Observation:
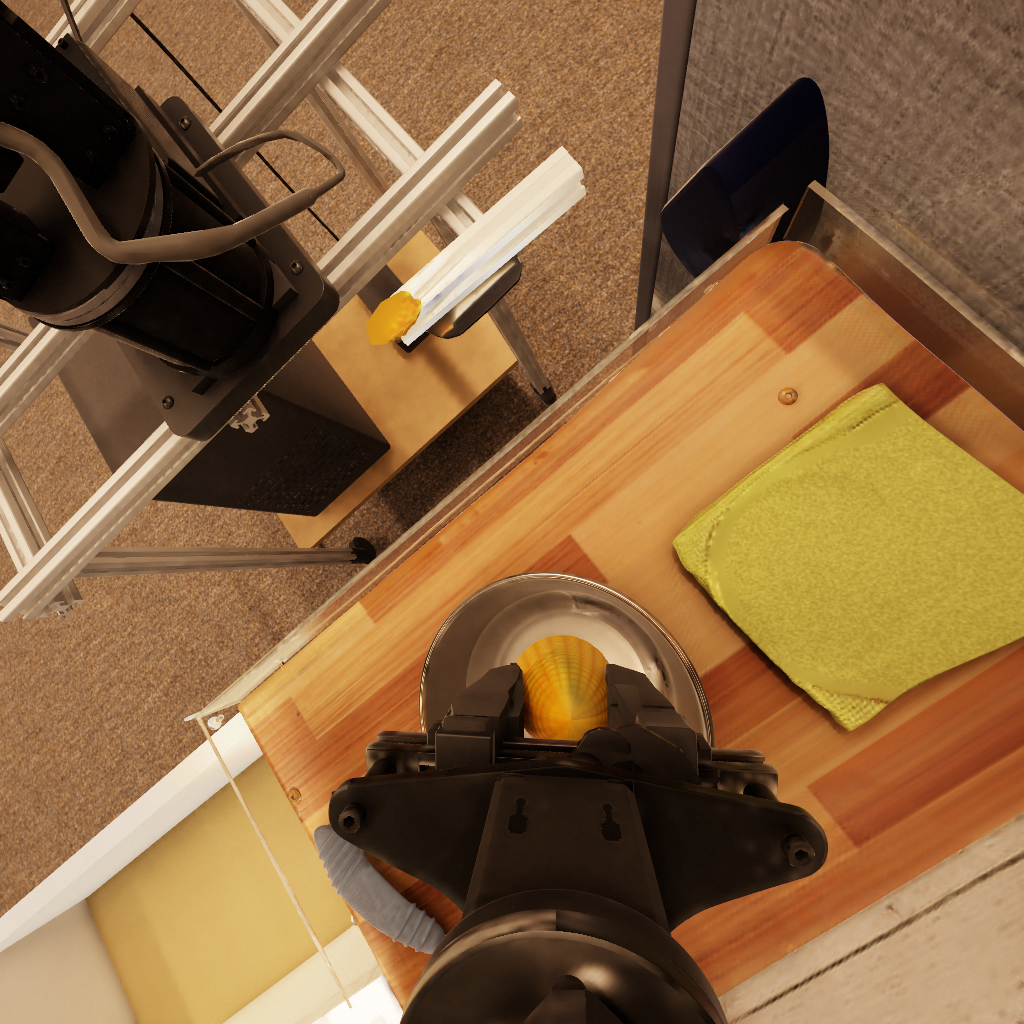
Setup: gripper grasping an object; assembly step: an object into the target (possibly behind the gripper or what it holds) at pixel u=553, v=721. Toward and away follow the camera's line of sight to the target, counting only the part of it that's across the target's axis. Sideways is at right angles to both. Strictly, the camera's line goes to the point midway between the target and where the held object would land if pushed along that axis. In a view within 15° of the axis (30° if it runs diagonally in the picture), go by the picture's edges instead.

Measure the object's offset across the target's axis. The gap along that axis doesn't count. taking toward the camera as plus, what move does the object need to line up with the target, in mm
-15 mm
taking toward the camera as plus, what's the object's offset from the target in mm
+15 mm
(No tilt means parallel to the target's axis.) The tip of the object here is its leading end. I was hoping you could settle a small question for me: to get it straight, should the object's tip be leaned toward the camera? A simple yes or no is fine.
Yes
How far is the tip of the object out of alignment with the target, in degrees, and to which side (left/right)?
8 degrees, left
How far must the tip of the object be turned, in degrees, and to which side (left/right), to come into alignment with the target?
8 degrees, right
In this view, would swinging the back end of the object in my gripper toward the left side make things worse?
No
